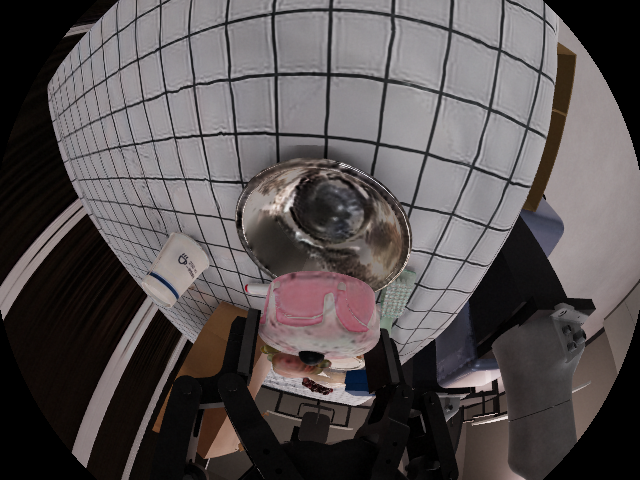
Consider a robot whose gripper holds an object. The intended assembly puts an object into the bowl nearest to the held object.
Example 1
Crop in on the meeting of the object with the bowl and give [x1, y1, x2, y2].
[140, 80, 490, 430]
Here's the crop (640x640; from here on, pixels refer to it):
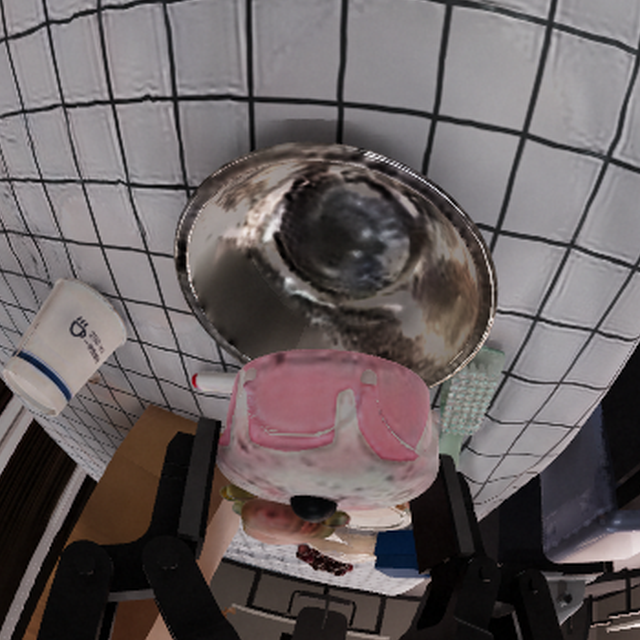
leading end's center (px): [335, 389]
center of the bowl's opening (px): [325, 305]
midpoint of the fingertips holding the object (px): [325, 453]
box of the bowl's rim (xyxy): [182, 155, 486, 397]
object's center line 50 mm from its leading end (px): [323, 537]
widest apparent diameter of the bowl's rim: 311 px
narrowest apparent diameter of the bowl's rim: 233 px
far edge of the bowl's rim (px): [304, 390]
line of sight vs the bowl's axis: 45 deg
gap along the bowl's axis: 37 mm
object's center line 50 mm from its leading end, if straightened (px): [298, 528]
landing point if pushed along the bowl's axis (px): [353, 315]
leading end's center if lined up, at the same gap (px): [301, 377]

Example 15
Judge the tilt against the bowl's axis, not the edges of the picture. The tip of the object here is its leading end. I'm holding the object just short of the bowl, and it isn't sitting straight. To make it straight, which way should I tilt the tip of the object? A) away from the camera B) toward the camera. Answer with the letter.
A

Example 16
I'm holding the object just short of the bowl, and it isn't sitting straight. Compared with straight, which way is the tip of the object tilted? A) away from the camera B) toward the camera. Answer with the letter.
B

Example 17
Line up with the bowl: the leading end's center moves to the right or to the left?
left

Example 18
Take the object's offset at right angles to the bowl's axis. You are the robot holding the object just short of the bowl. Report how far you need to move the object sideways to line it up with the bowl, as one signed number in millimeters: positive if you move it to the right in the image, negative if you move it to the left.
-12 mm

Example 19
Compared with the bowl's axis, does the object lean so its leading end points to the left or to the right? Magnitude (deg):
left, 10 deg
